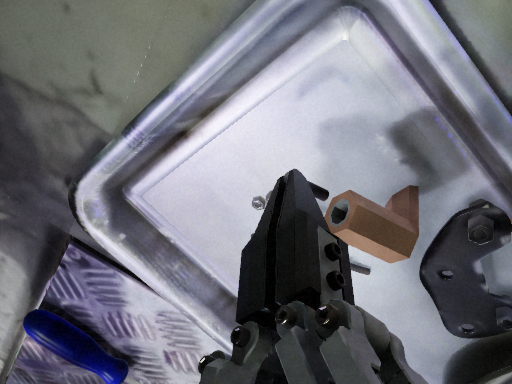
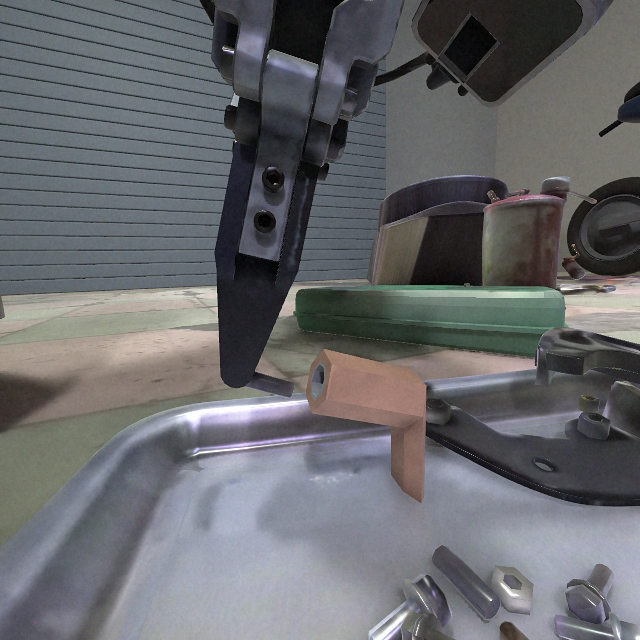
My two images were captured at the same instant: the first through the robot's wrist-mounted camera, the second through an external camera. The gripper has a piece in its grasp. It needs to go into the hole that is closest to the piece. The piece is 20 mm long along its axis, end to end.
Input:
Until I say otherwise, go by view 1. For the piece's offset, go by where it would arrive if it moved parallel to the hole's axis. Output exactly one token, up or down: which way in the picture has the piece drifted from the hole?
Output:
up
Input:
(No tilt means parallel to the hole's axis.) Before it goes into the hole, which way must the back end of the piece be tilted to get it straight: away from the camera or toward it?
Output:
The back end must be tilted 4° away from the camera.
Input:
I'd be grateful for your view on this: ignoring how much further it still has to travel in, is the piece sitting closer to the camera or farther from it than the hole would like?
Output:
farther
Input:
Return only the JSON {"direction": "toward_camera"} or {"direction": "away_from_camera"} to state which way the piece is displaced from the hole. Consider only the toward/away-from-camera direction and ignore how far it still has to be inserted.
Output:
{"direction": "away_from_camera"}
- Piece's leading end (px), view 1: (325, 195)
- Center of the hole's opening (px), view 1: (339, 212)
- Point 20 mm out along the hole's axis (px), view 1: (299, 192)
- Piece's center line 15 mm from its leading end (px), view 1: (296, 182)
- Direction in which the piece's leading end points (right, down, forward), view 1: [0.80, 0.35, 0.50]
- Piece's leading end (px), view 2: (291, 390)
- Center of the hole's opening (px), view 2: (317, 380)
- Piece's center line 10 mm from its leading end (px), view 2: (260, 381)
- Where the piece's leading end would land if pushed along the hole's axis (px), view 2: (312, 394)
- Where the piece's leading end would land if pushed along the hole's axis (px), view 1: (338, 202)
